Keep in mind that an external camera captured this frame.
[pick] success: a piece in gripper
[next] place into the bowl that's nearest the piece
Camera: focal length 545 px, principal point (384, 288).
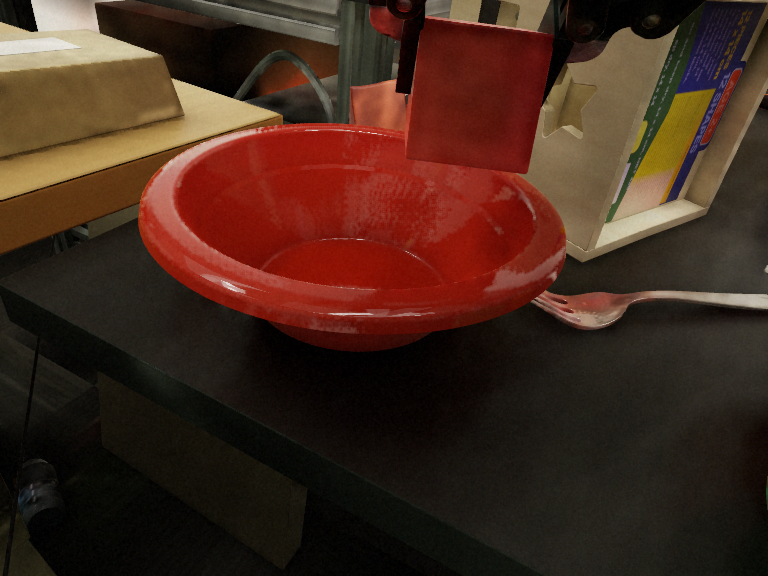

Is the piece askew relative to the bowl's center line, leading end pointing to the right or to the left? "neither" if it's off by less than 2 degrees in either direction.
neither
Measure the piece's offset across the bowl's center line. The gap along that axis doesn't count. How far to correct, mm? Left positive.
38.8 mm
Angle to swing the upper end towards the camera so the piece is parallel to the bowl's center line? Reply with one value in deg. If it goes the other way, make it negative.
7
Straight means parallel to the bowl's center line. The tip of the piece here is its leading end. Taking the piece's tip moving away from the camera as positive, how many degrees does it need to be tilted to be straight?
7°
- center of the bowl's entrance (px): (360, 189)
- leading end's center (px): (459, 151)
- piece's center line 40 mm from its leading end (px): (479, 44)
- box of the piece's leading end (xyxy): [403, 132, 527, 175]
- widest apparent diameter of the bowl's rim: 360 px
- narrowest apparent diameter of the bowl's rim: 155 px
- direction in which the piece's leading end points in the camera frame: [-0.11, 0.88, 0.46]
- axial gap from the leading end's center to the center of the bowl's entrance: 21.8 mm
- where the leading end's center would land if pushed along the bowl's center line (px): (450, 200)
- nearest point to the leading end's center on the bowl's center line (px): (365, 140)
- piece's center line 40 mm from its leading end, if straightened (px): (479, 46)
